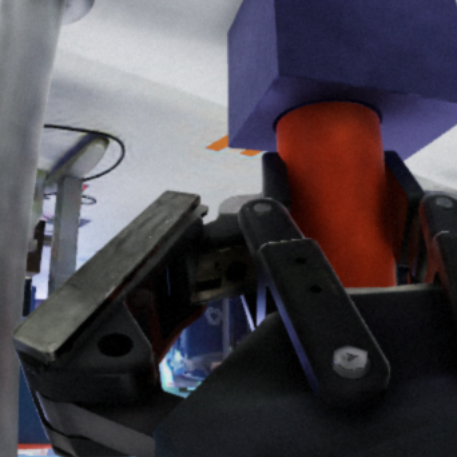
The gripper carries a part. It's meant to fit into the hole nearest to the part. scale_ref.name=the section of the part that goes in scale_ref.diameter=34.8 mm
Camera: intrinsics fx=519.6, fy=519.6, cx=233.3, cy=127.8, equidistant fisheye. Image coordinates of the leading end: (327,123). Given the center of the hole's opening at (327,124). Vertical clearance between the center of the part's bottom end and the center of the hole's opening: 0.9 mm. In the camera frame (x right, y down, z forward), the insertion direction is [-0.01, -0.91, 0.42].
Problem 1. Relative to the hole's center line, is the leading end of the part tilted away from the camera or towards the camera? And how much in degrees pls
0 degrees
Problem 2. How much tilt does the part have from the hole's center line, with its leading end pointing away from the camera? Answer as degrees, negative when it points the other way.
0
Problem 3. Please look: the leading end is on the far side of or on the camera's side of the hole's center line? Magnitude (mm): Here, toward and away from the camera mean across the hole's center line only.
Camera's side, 3 mm
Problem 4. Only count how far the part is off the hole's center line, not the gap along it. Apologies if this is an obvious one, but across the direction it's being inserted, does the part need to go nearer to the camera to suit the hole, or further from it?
further
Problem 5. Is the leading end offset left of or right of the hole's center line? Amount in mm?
0 mm
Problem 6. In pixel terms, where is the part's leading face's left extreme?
(276,127)
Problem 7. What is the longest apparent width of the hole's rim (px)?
110 px
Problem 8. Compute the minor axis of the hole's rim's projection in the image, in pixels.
47 px
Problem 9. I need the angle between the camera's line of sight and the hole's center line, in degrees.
65 degrees
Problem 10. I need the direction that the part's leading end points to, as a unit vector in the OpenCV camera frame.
[0.00, -0.91, 0.41]
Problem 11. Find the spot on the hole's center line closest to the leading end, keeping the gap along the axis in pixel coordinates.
(328,126)
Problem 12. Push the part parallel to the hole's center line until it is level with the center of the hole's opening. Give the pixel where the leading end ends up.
(327,121)
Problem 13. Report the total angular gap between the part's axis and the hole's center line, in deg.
0 degrees
